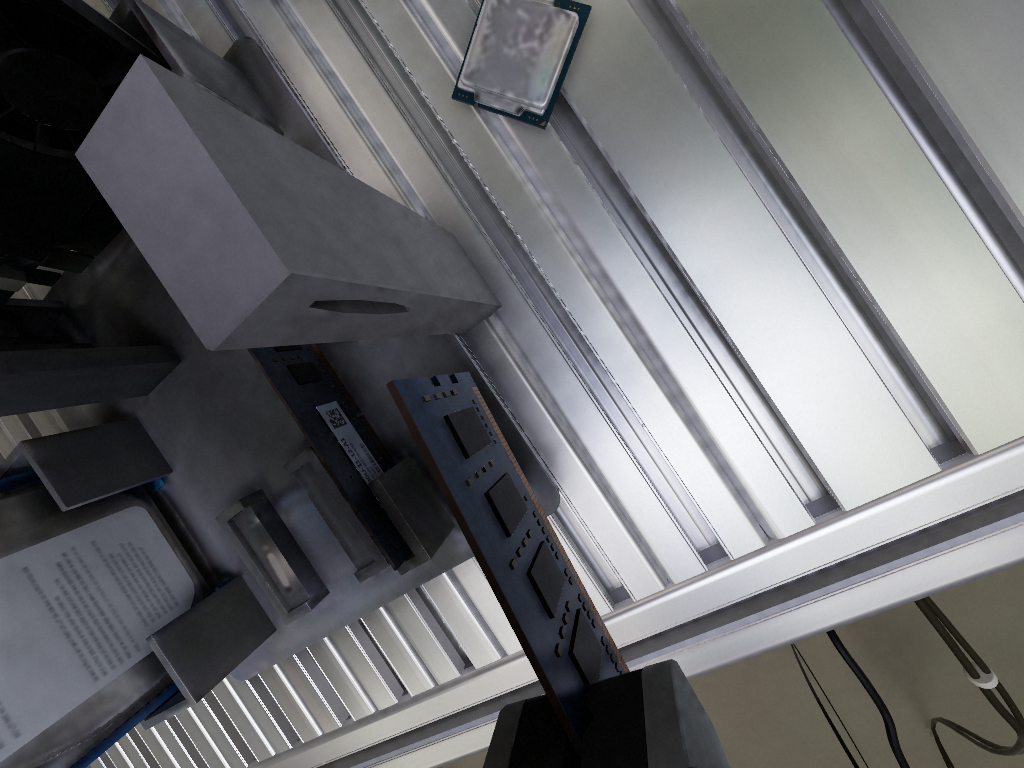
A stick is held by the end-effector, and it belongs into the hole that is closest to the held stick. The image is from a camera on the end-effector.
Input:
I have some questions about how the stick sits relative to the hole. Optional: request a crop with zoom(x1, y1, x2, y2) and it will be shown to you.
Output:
zoom(130, 158, 740, 768)
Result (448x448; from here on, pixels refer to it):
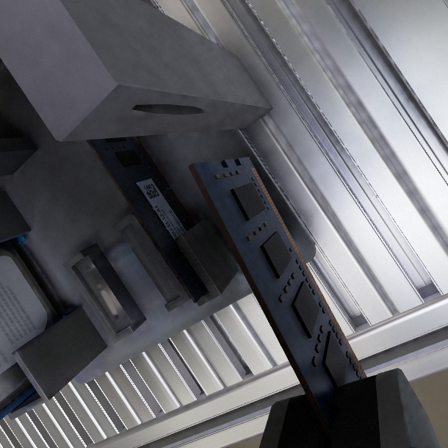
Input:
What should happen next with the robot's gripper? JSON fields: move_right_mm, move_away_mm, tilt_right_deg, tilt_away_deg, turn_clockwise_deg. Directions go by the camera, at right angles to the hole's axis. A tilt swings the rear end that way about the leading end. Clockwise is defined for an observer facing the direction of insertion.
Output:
{"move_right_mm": -2.6, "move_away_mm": 0.1, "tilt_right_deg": 6, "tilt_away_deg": 3, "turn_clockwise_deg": 0}
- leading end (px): (224, 160)
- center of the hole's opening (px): (177, 109)
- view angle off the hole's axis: 70°
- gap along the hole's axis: 18 mm
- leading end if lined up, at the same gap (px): (215, 166)
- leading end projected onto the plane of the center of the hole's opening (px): (186, 104)
